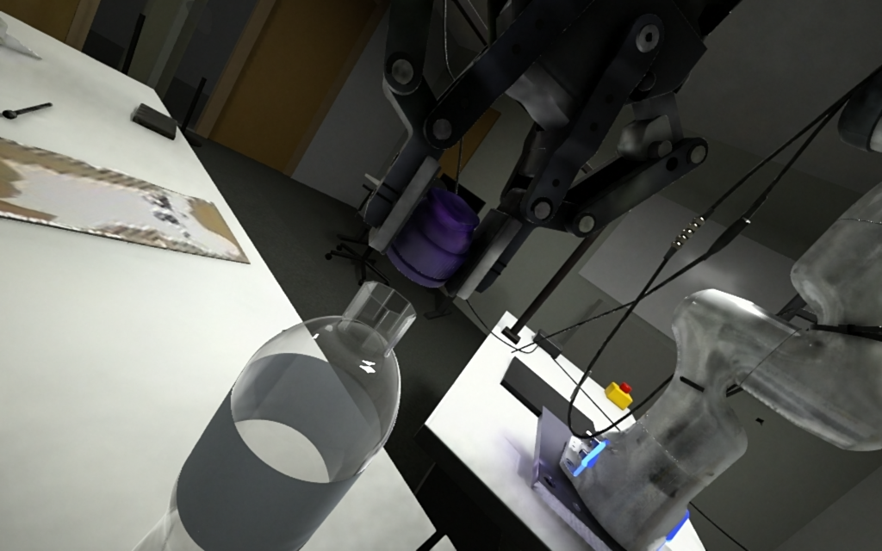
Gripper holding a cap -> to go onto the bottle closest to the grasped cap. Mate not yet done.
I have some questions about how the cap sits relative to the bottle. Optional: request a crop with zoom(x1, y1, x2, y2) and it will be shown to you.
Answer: zoom(290, 170, 490, 370)
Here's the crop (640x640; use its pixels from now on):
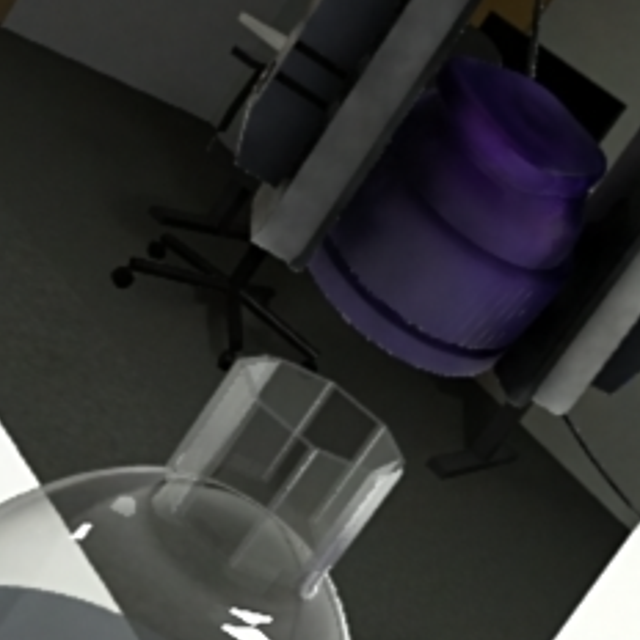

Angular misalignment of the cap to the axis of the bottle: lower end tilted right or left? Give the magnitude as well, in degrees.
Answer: Left, 4°

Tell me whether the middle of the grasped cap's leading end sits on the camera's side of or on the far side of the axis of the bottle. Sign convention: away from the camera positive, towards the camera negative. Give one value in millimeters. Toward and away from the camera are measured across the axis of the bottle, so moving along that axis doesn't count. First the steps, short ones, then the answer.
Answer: Lower end at (402, 280), bottle at (323, 412)
Gap along the axis ≈ 21.5 mm
Pushed straight on, it lands at (312, 408)
Its miss has a component of 3.4 px towards the camera
Scale that way ≈ 2.56 px/mm
Offset = 3.4 / 2.56 = 1.3 mm
So: -1.3

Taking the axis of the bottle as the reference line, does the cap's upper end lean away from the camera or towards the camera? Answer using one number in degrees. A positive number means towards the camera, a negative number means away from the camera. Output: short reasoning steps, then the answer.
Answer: If it were straight, the cap would be seen about 78° from end-on
It's seen about 60° from end-on
Its upper end leans 78 - 60 = 18° towards the camera, so its lower end points away from the camera
So: 18

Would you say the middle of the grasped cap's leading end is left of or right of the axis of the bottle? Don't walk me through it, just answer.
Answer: Left

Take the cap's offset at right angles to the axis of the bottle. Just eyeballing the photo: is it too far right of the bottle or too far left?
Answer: It's too far left.

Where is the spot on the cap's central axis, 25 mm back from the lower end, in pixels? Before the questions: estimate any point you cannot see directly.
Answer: (521, 141)

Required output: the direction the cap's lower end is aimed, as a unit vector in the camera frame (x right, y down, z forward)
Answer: [-0.60, 0.64, 0.49]

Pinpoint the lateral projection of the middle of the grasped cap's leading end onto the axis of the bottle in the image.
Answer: (413, 285)
